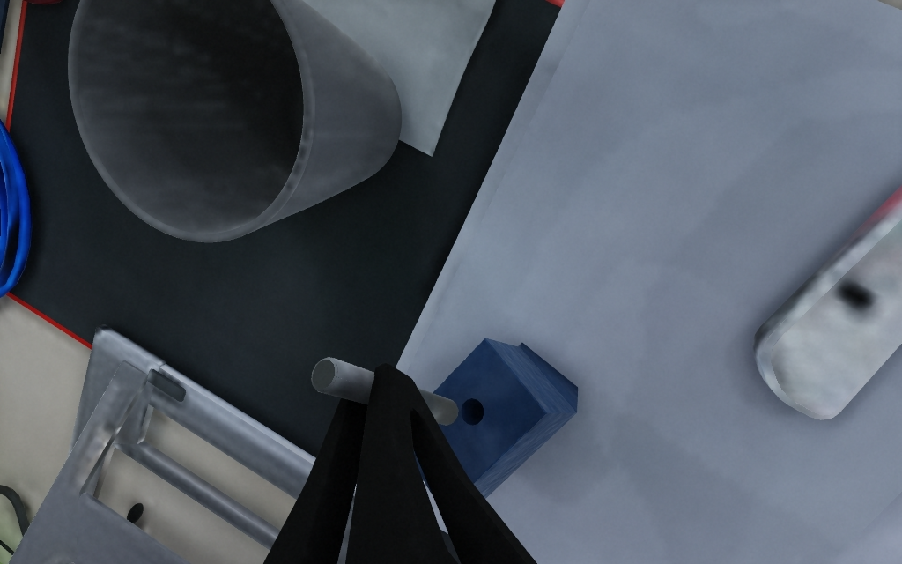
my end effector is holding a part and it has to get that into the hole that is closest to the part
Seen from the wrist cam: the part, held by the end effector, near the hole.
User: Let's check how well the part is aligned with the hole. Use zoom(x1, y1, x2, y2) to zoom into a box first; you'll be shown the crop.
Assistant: zoom(400, 360, 500, 460)
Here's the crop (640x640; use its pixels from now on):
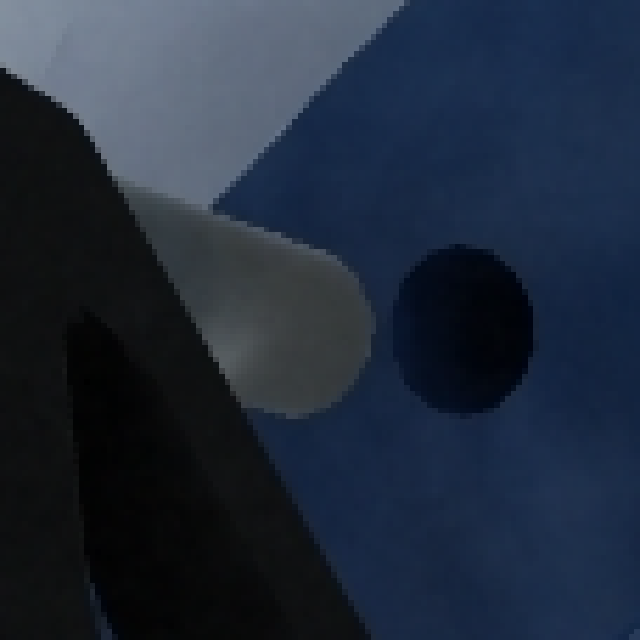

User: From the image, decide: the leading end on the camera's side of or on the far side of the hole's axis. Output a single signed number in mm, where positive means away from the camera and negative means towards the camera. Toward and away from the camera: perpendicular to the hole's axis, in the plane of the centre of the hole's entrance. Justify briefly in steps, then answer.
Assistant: Leading end at (306, 334), hole at (461, 330)
Gap along the axis ≈ 20.9 mm
Pushed straight in, it lands at (482, 334)
Its miss has a component of 21.3 px towards the camera
Scale that way ≈ 14.36 px/mm
Offset = 21.3 / 14.36 = 1.5 mm
Final answer: -1.5

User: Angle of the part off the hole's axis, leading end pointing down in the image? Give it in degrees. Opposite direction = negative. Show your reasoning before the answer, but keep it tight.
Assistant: Leading end at (306, 334)
10 mm back along its center line: (216, 306)
If it were straight, that would be at (209, 334)
The difference has a component of 28.0 px up in the image
At about 19.56 px/mm, that's 28.0 / 19.56 = 1.4 mm
Its tail end leans asin(1.4 / 10) = 8° that way, so its leading end points down in the image
Final answer: 8

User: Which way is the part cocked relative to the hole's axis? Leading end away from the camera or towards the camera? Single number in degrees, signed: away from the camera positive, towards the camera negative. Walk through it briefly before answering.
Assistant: Leading end at (306, 334)
10 mm back along its center line: (216, 306)
If it were straight, that would be at (209, 334)
The difference has a component of 6.0 px towards the camera
At about 15.8 px/mm, that's 6.0 / 15.8 = 0.4 mm
Its tail end leans asin(0.4 / 10) = 2° that way, so its leading end points away from the camera
Final answer: 2

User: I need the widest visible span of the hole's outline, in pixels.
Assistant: 170

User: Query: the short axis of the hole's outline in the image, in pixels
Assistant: 143

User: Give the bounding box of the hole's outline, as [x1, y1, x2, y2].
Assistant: [390, 245, 533, 415]

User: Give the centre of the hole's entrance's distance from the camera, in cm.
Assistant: 20.2 cm

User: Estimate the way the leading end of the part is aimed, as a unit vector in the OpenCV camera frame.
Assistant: [0.47, 0.36, 0.80]
